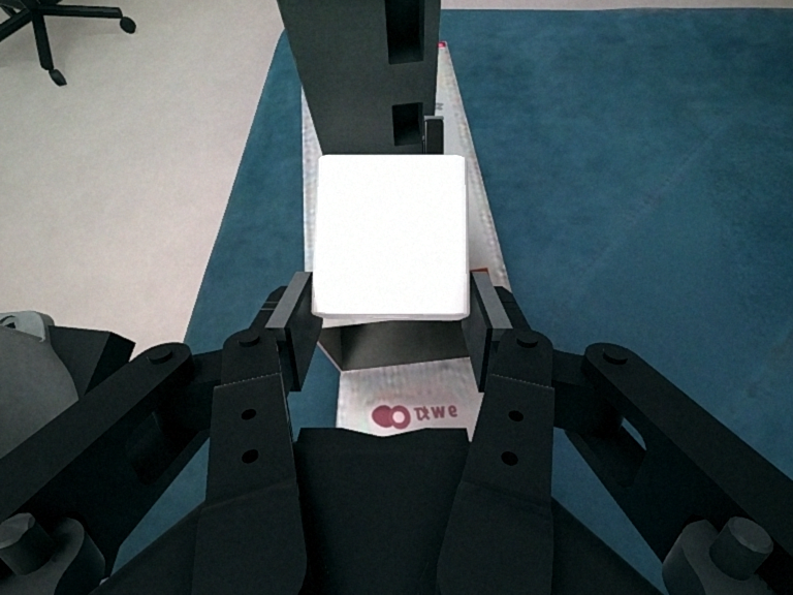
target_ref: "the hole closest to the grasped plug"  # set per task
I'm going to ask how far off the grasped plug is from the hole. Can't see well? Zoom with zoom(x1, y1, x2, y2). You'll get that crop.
zoom(340, 0, 610, 270)
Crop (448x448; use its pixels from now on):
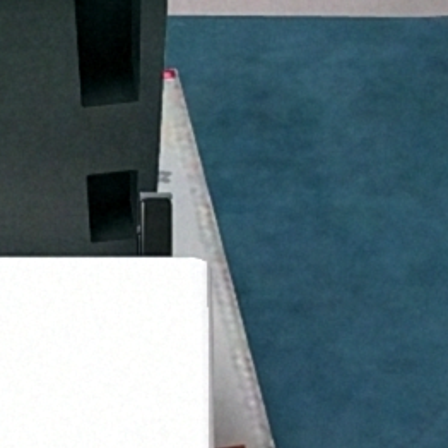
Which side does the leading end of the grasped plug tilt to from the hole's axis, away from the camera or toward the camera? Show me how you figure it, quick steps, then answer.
If it were straight, the grasped plug would be seen about 43° from end-on
It's seen about 59° from end-on
Its back end leans 59 - 43 = 16° away from the camera, so its leading end points toward the camera
Answer: toward
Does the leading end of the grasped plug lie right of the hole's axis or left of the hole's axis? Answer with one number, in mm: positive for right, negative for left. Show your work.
Leading end at [153, 210], hole at [112, 208]
Gap along the axis ≈ 3.3 mm
Pushed straight in, it lands at [151, 199]
Its miss has a component of 40.0 px right
Scale that way ≈ 4.59 px/mm
Offset = 40.0 / 4.59 = 8.7 mm
Answer: 8.7
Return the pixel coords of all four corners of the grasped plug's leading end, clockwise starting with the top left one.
[140, 190], [172, 190], [166, 228], [137, 228]
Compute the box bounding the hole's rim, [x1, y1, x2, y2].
[85, 169, 137, 243]
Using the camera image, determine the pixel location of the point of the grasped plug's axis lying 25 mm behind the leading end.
[153, 321]
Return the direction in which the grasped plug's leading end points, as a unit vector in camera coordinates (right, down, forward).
[0.01, -0.99, 0.12]
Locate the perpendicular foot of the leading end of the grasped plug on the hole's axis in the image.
[114, 219]
